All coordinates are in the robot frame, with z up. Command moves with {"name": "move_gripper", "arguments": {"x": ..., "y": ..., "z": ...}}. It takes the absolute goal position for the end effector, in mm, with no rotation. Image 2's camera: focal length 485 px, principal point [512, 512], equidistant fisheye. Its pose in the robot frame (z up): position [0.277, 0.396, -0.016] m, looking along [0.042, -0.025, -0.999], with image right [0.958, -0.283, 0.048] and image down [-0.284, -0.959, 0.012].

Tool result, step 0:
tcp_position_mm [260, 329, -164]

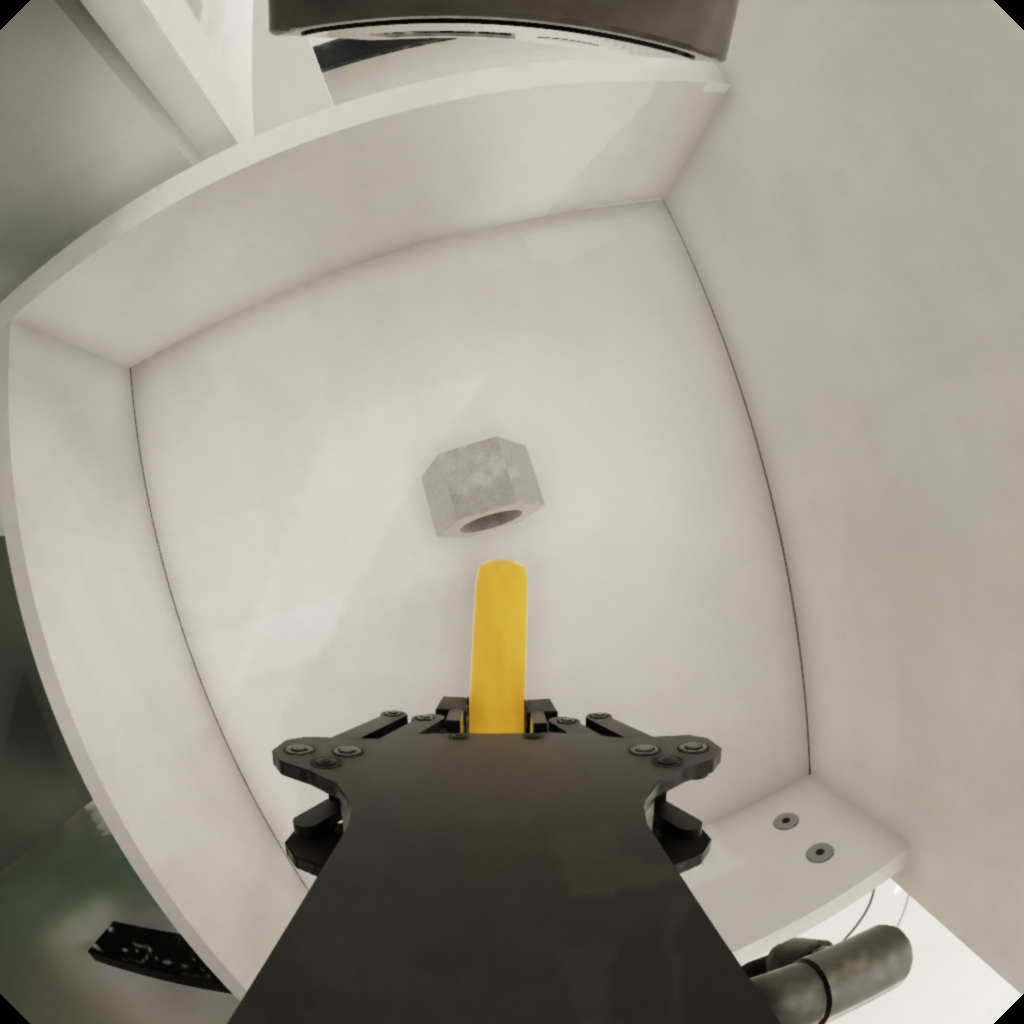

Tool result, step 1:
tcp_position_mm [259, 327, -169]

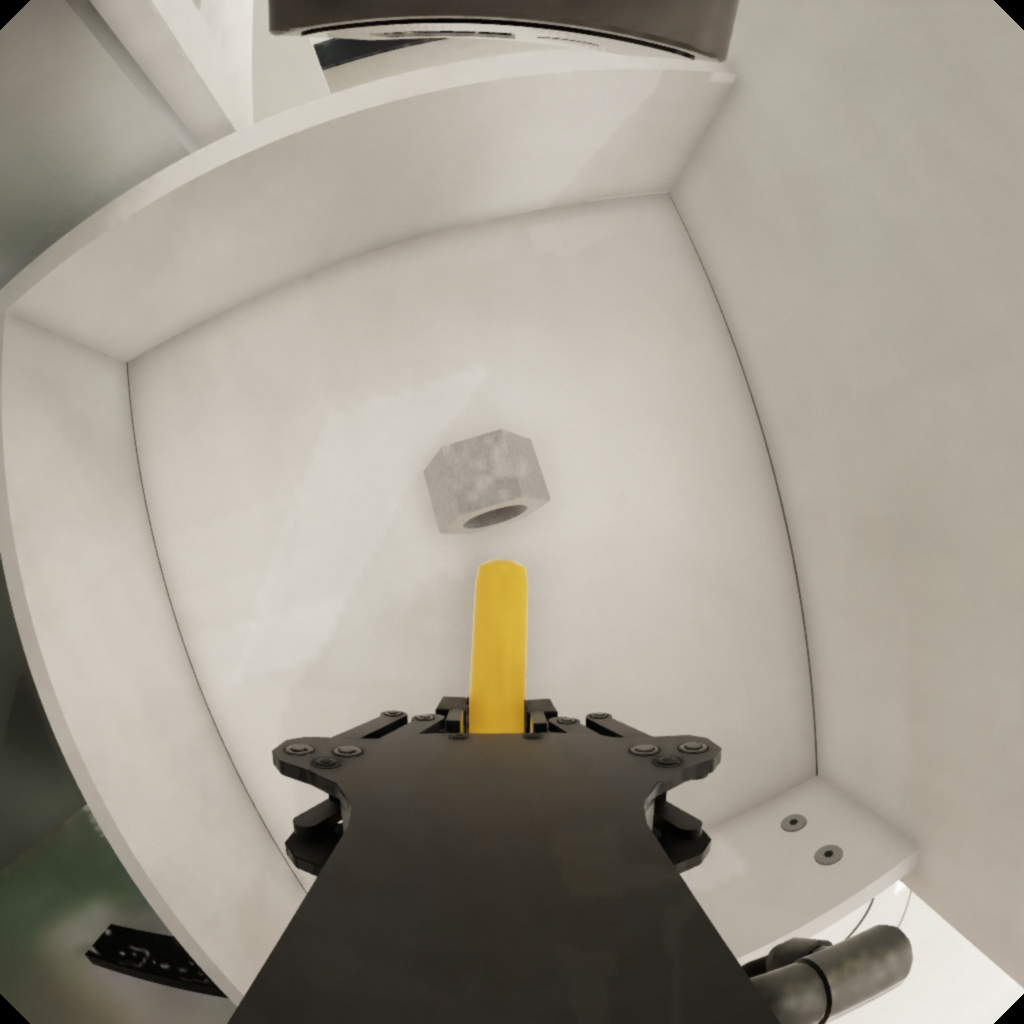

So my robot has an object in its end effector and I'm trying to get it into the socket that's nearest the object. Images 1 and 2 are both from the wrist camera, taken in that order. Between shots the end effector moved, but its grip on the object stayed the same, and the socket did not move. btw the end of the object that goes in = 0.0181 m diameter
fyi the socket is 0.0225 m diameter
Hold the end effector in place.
{"name": "move_gripper", "arguments": {"x": 259, "y": 327, "z": -169}}

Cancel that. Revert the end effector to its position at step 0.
{"name": "move_gripper", "arguments": {"x": 260, "y": 329, "z": -164}}
